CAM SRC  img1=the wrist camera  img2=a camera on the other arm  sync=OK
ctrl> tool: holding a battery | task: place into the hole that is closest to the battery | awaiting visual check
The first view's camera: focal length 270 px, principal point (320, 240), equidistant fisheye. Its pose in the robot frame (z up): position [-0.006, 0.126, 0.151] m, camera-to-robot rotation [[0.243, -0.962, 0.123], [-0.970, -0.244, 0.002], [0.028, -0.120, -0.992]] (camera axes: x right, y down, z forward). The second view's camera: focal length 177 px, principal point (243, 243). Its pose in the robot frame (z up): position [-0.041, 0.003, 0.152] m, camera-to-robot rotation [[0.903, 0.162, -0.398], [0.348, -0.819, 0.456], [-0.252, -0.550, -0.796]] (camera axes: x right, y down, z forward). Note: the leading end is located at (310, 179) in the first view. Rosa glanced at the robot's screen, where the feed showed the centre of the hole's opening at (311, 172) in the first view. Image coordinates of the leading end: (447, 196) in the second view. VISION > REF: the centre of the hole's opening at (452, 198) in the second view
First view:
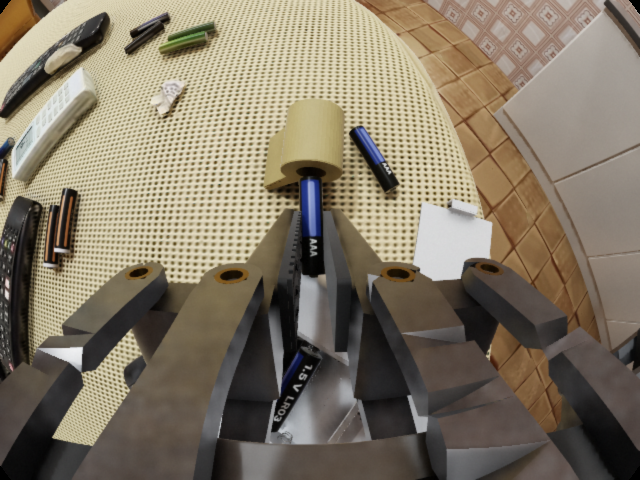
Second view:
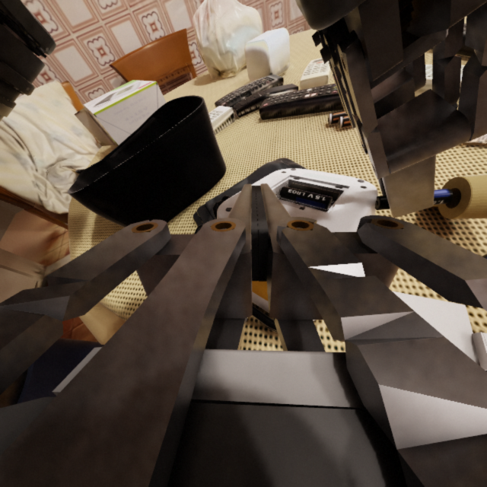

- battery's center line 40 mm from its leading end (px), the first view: (313, 267)
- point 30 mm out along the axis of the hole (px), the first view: (306, 235)
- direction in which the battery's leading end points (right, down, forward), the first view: [-0.04, -0.99, 0.13]
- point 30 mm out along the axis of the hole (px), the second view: (400, 200)
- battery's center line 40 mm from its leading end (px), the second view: (381, 202)
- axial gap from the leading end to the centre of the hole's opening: 4 mm
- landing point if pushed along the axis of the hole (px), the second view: (454, 195)
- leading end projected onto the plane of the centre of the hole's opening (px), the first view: (311, 170)
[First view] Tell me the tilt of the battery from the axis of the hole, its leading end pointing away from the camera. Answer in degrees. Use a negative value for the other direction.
1.0
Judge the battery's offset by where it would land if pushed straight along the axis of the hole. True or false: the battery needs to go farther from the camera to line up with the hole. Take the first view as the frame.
True
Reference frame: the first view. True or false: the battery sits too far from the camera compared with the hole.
False
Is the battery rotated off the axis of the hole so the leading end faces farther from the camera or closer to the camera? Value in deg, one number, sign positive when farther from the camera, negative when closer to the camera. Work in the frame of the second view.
4.6
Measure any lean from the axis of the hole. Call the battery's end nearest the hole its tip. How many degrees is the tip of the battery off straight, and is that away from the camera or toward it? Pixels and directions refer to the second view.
4.6°, away from the camera
